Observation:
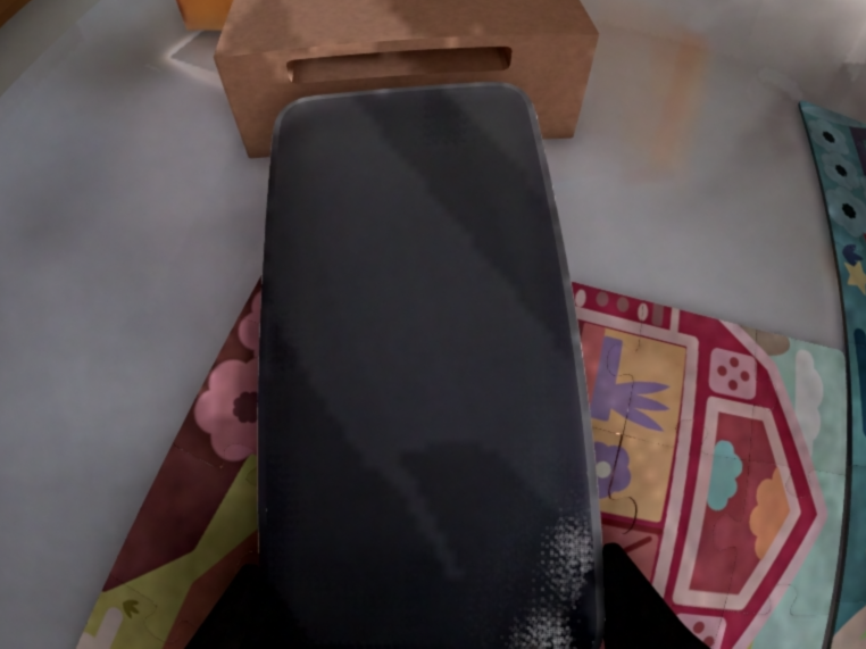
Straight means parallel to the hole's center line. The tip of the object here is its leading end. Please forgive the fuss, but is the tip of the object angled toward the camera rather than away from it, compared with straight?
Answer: Yes
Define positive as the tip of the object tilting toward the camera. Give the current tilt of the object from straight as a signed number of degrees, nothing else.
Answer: 10
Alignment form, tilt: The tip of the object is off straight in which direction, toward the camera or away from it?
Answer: The tip is off straight by 10° toward the camera.
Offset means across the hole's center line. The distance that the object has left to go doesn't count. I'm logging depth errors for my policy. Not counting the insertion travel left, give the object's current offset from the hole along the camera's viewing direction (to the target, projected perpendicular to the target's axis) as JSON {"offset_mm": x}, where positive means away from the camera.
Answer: {"offset_mm": -6}
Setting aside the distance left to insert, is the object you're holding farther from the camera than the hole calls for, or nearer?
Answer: Nearer
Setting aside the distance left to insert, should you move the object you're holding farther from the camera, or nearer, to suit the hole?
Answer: Farther
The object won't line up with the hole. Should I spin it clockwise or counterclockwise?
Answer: Spin it 2° clockwise.
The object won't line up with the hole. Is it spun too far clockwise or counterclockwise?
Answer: It's spun 2° too far counterclockwise.
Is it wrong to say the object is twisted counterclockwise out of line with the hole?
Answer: No
